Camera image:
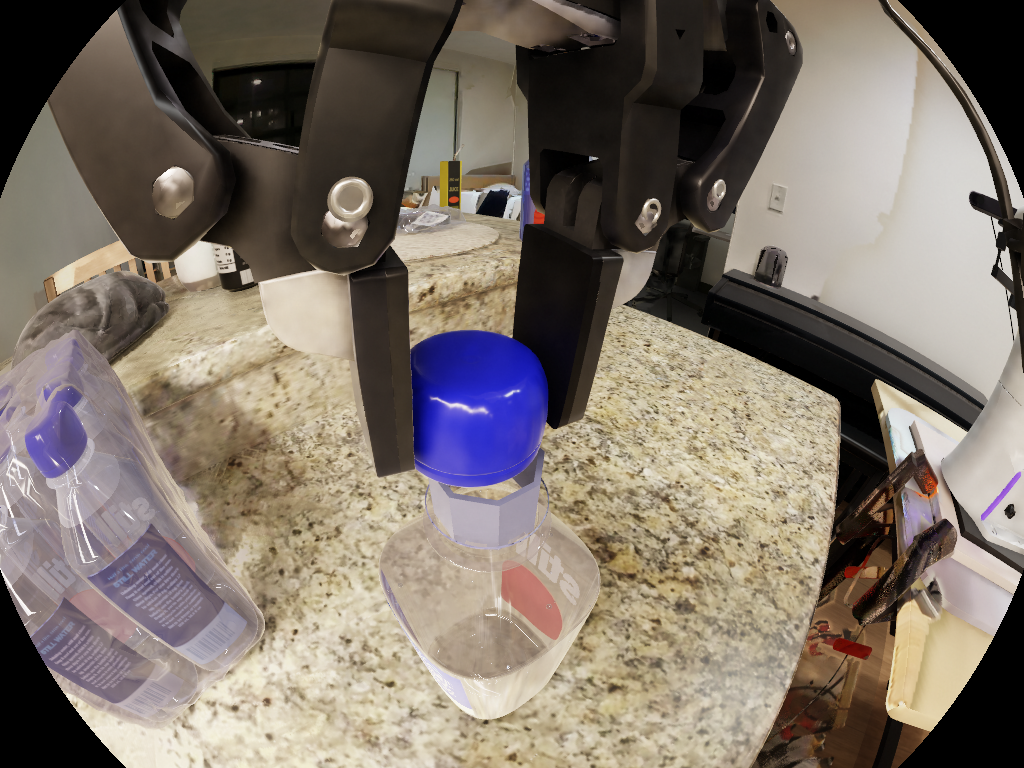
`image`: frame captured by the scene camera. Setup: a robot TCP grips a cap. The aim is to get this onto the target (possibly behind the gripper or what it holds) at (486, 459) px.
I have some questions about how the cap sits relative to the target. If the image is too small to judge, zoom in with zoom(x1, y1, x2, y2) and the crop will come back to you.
zoom(320, 340, 560, 580)
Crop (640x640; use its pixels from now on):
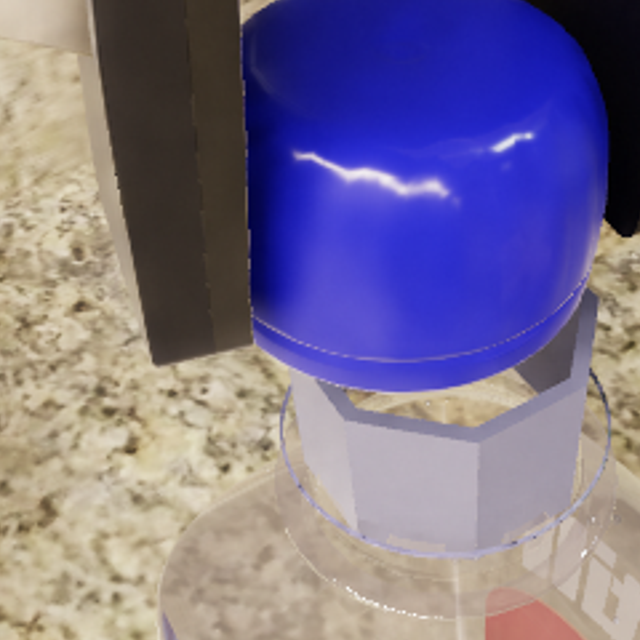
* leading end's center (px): [400, 259]
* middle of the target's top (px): [445, 318]
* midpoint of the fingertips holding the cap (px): [399, 202]
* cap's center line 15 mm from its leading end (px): [401, 110]
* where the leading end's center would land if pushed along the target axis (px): [401, 288]
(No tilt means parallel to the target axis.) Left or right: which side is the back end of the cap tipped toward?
Right
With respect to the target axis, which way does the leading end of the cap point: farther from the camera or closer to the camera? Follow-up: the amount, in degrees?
2° farther
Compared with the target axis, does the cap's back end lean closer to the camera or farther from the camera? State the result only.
closer
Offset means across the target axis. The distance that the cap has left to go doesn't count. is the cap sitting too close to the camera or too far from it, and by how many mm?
too far from the camera, 3.8 mm
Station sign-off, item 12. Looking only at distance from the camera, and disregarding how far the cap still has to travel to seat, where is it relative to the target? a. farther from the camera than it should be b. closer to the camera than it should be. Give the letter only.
a
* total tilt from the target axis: 2°
